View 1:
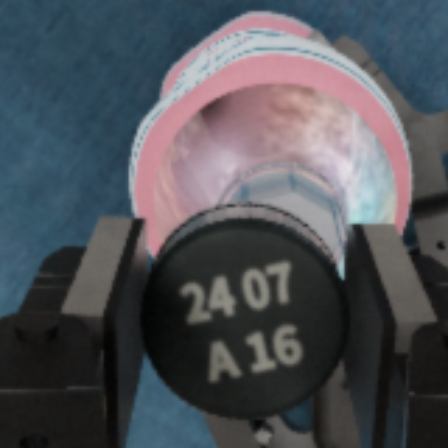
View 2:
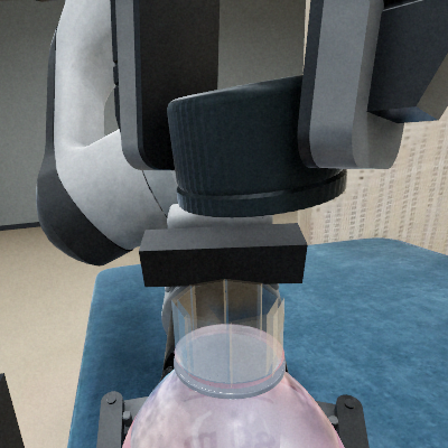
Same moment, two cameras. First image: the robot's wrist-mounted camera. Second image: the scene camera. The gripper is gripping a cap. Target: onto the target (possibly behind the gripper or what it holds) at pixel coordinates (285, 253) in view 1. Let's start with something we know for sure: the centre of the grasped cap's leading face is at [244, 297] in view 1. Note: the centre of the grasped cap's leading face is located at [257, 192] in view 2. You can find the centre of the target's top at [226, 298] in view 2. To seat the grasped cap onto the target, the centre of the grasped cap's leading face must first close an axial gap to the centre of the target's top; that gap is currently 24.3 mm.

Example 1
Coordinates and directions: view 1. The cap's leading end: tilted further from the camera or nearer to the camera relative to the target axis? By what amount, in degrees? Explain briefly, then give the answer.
If it were straight, the cap would be seen about 19° from end-on
It's seen about 12° from end-on
Its tail end leans 19 - 12 = 7° nearer to the camera, so its leading end points further from the camera
So: 7° further
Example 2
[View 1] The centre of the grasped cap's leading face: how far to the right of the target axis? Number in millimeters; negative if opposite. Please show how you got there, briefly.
Leading end at [244, 297], target at [285, 253]
Gap along the axis ≈ 24.3 mm
Pushed straight on, it lands at [241, 254]
Its miss has a component of 43.0 px to the left
Scale that way ≈ 5.5 px/mm
Offset = 43.0 / 5.5 = 7.8 mm
So: -7.8
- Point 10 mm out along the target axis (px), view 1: [288, 269]
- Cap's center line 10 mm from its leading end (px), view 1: [244, 310]
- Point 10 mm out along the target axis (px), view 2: [225, 257]
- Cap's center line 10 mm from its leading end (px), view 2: [254, 138]
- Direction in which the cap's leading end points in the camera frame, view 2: [0.16, 0.90, 0.41]
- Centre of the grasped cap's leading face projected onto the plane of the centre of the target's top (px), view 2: [257, 306]
